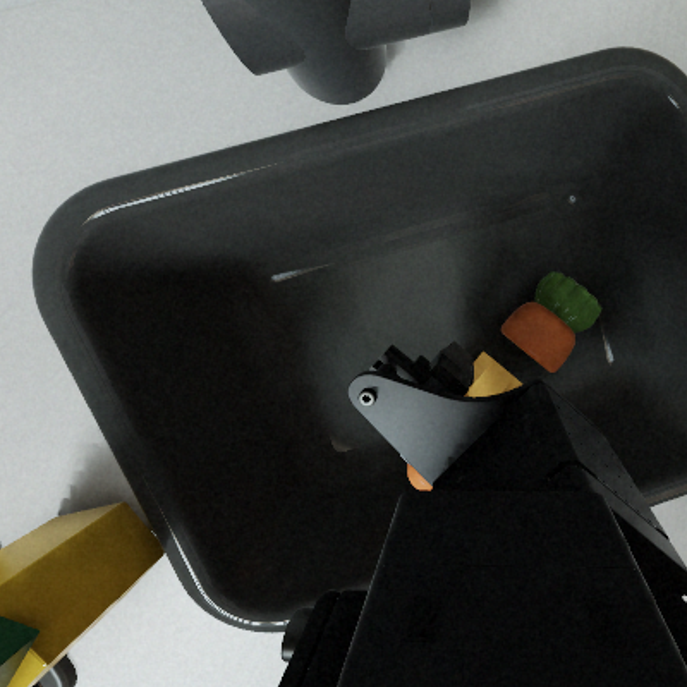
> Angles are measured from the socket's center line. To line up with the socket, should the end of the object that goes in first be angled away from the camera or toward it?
toward
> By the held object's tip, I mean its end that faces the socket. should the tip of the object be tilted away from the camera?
no
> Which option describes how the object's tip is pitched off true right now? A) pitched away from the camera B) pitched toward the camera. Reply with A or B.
A
